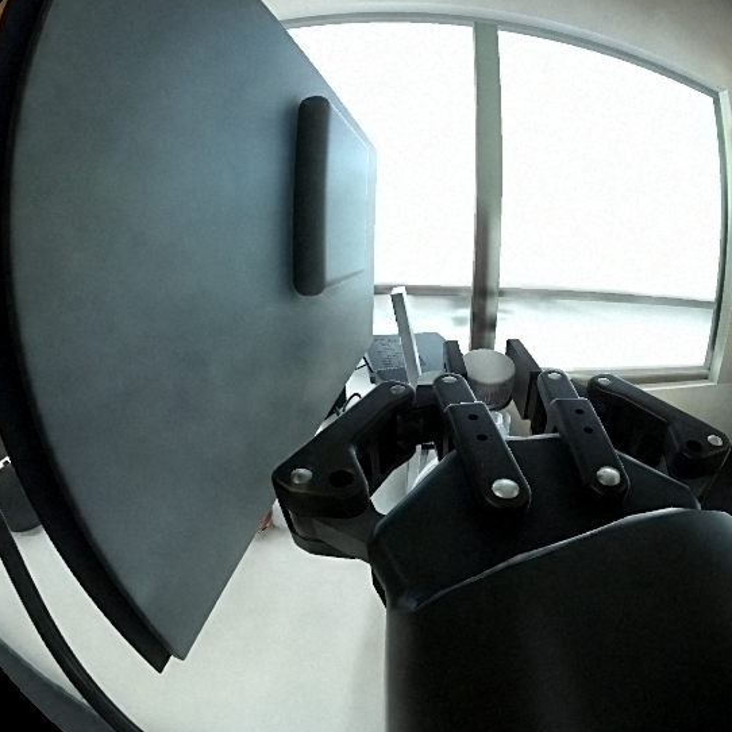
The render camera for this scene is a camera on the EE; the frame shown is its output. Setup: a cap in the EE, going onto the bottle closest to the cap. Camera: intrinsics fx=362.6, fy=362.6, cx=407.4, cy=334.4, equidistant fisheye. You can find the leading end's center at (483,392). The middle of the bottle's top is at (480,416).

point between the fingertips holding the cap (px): (480,357)
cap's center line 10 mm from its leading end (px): (485,376)
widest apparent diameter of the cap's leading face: 59 px
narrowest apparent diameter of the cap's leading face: 39 px
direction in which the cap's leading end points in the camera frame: [0.01, 0.85, 0.53]
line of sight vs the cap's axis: 50°
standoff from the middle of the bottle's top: 10 mm
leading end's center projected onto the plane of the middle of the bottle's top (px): (481,412)
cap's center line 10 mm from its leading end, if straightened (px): (485,372)
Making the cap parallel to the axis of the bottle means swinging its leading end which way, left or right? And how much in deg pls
right, 2°
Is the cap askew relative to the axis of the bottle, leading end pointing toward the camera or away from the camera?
away
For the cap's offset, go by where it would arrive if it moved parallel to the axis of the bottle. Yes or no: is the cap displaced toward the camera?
No
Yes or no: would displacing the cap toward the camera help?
Yes
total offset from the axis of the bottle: 5 mm
